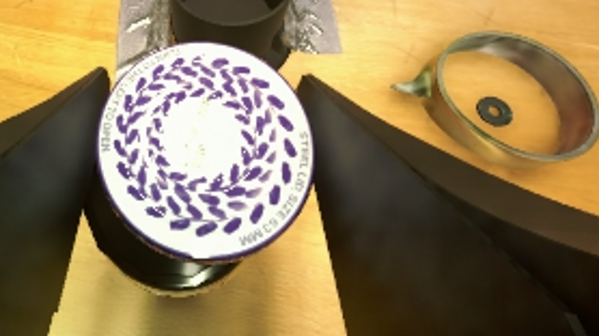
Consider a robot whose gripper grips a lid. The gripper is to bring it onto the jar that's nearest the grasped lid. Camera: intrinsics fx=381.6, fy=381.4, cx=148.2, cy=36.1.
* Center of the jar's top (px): (169, 176)
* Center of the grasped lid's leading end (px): (201, 142)
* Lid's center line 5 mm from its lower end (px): (201, 138)
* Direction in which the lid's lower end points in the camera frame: [0.10, 0.50, 0.86]
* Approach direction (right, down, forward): [0.10, 0.47, 0.88]

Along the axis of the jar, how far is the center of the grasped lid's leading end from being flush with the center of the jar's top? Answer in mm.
Hard to tell when looking along the axis: probably 3 to 17 mm. A look from the side would help.
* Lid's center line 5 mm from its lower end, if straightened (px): (201, 139)
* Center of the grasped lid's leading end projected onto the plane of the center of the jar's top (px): (200, 146)
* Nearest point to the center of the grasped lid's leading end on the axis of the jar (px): (168, 173)

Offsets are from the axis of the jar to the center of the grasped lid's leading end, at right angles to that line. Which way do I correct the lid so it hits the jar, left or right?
left

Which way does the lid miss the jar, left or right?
right

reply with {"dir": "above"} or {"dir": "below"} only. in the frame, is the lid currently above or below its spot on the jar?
{"dir": "above"}
